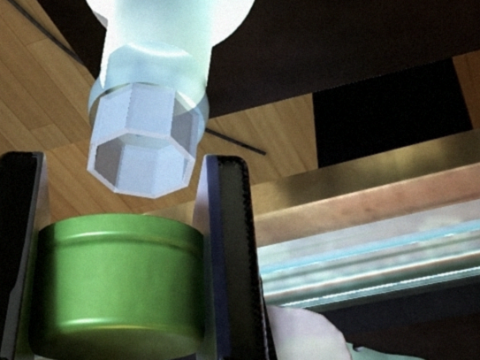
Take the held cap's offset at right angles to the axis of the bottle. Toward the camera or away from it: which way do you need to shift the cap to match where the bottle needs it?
Away
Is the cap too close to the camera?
Yes.
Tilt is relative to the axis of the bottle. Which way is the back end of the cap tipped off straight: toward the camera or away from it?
The back end is tipped away from the camera.
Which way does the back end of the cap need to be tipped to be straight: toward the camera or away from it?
The back end needs to be tipped toward the camera.
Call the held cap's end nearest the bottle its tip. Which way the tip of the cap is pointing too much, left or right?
It points too much to the left.
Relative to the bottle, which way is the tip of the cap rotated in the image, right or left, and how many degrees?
Left, 6 degrees
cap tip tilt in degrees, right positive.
-6
